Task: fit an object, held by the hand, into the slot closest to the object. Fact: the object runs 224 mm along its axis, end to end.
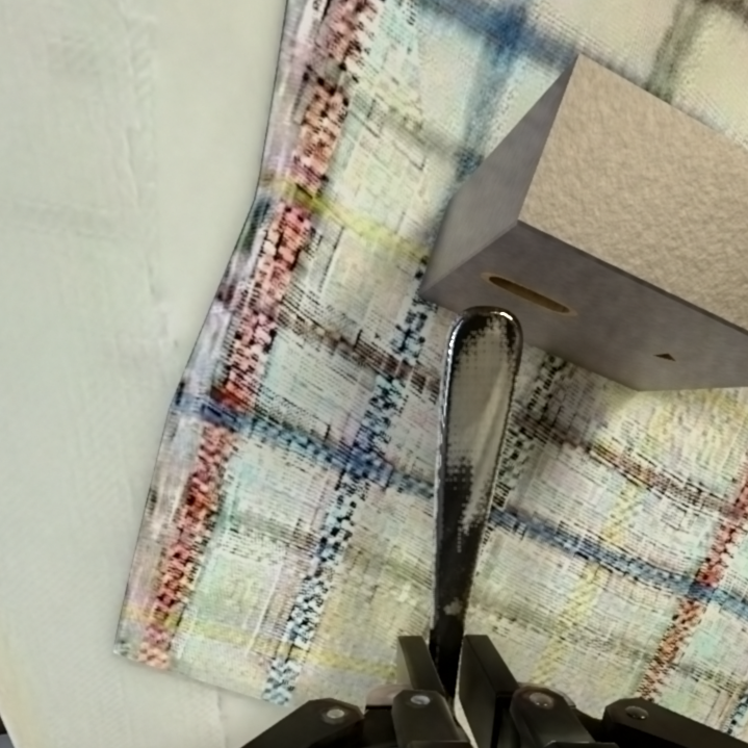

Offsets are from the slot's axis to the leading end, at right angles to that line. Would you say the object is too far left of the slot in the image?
Yes
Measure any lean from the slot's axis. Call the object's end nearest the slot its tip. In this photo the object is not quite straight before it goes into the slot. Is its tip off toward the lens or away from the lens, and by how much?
Toward the lens, 10.0°
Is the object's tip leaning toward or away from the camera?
It's leaning toward the camera.
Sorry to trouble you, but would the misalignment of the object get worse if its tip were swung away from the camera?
No
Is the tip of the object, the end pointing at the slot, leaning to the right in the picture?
No
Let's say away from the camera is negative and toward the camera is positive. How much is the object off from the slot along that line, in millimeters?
-2.2 mm
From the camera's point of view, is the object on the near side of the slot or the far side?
The far side.
